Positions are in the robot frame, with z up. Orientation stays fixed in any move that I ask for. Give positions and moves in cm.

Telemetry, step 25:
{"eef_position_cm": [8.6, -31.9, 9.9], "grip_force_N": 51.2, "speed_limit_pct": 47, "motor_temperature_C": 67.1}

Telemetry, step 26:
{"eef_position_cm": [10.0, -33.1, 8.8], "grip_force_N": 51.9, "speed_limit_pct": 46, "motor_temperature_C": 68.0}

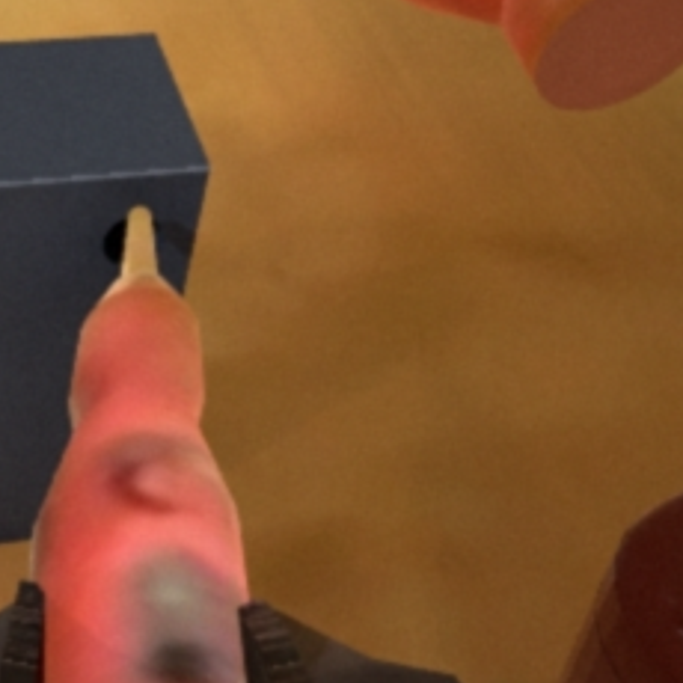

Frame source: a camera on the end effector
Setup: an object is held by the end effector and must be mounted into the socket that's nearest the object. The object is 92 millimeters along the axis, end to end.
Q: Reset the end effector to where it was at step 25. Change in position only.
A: [-1.4, 1.2, 1.1]

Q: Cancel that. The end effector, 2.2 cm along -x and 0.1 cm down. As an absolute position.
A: [7.8, -33.1, 8.7]
